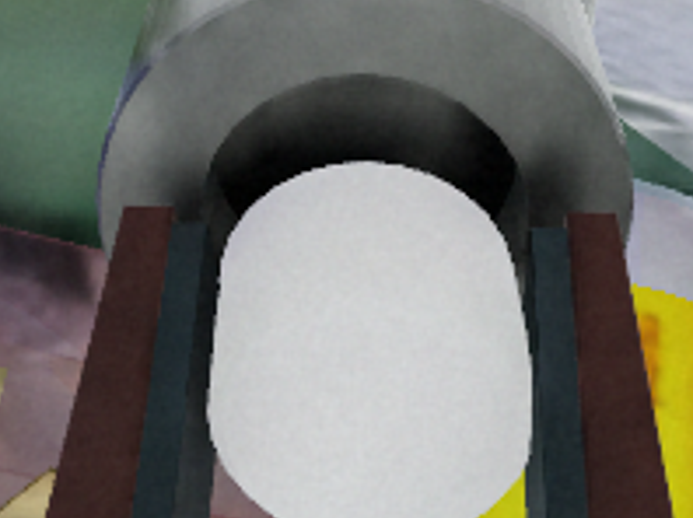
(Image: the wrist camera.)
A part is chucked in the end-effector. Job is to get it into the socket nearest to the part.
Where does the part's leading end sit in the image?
(367, 290)

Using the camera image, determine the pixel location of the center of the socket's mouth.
(365, 218)

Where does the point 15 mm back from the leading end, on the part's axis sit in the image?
(362, 394)

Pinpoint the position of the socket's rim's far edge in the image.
(364, 350)

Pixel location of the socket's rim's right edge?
(530, 218)

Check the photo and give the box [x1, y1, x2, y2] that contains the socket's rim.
[201, 75, 527, 347]

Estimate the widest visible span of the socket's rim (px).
326 px

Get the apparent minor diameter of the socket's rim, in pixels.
272 px

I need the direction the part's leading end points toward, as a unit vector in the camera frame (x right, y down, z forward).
[0.02, -0.41, 0.91]

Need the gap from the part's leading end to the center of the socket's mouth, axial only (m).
0.0020 m

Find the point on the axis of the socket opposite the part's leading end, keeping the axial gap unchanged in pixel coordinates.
(365, 230)

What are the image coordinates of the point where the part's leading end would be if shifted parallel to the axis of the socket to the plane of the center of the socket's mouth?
(367, 277)

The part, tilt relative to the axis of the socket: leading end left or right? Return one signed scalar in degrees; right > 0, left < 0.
1.3

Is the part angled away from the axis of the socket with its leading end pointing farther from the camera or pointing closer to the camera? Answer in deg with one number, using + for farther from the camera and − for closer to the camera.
1.2

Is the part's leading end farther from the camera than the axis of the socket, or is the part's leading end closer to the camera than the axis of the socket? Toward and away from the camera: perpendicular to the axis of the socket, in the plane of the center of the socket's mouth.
farther

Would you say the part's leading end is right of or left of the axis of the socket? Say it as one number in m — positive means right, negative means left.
0.0002

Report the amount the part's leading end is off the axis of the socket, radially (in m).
0.0068 m
